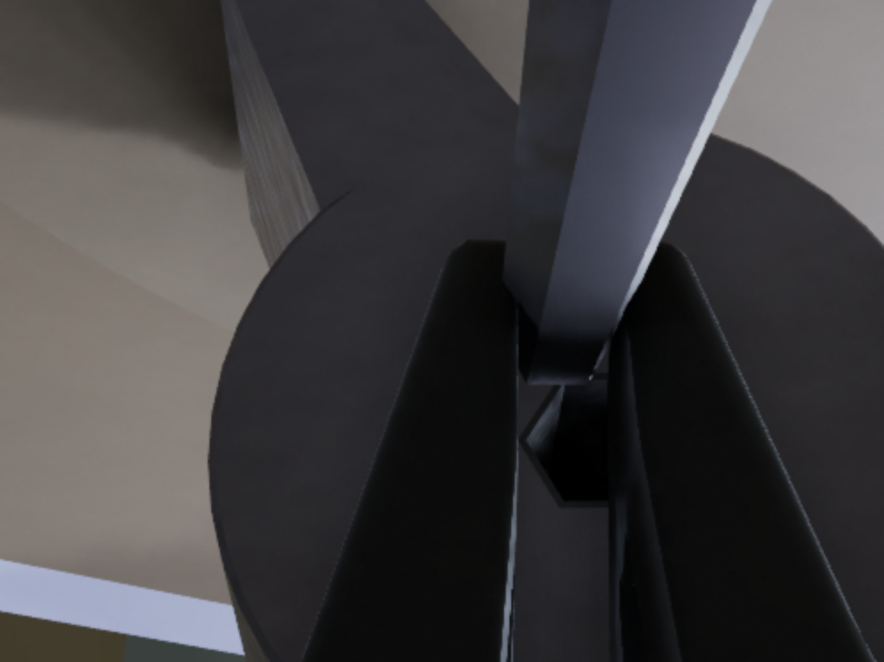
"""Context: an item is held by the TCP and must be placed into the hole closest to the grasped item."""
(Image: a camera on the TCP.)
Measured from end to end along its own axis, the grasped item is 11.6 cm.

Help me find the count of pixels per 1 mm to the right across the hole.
13.8
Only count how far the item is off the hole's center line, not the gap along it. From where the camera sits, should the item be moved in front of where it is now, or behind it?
behind
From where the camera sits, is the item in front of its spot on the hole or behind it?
in front
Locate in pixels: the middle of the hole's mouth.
(603, 439)
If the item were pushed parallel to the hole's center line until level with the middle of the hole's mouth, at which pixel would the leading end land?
(529, 498)
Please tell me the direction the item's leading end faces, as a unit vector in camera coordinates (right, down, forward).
[-0.11, 0.20, 0.97]
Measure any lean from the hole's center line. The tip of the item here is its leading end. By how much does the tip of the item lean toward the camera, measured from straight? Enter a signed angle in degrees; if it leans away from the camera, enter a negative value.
-16°
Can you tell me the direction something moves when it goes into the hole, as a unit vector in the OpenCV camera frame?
[-0.13, 0.46, 0.88]
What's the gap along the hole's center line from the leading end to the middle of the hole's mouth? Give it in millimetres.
27.8 mm
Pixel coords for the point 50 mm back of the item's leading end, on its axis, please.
(620, 106)
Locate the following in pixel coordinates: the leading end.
(556, 334)
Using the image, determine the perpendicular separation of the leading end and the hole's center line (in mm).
7.1 mm
